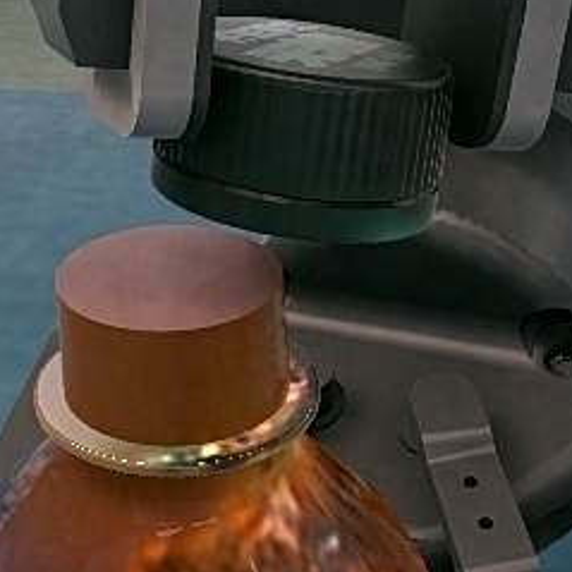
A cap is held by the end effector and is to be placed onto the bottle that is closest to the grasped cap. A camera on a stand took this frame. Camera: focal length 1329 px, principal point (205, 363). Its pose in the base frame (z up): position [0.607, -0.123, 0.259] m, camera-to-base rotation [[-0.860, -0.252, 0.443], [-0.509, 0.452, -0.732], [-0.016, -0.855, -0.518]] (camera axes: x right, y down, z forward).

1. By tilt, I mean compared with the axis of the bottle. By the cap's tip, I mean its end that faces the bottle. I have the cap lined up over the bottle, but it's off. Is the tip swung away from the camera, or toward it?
Toward the camera.
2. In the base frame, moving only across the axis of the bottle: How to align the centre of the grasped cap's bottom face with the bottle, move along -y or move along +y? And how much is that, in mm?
9 mm +y
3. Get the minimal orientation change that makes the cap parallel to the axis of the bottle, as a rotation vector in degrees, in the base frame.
[-10, 3, 0]
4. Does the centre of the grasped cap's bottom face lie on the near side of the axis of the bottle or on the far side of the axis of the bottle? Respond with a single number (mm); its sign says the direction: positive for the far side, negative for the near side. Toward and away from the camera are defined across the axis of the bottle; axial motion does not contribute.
2
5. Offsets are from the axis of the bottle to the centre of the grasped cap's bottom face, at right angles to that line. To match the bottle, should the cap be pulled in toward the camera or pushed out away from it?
Pulled in
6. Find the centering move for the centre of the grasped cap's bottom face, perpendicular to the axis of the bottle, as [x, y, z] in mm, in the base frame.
[10.4, 8.6, 0.0]
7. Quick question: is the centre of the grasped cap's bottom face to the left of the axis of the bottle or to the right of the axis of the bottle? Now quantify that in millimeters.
13 mm right
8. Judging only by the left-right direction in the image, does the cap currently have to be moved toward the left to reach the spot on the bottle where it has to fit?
Yes
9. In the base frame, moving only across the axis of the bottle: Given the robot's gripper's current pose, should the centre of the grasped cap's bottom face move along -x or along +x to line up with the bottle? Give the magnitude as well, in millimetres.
10 mm +x
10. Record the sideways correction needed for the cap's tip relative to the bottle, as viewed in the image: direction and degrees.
Right, 8°
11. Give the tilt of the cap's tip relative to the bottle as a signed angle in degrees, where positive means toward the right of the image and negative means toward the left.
-8°
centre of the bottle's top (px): (169, 273)
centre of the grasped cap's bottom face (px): (291, 194)
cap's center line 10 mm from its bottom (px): (305, 102)
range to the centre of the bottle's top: 14.6 cm
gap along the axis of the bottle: 8 mm
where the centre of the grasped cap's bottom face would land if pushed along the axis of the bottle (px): (290, 263)
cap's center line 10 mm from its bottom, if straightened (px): (293, 105)
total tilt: 10 degrees
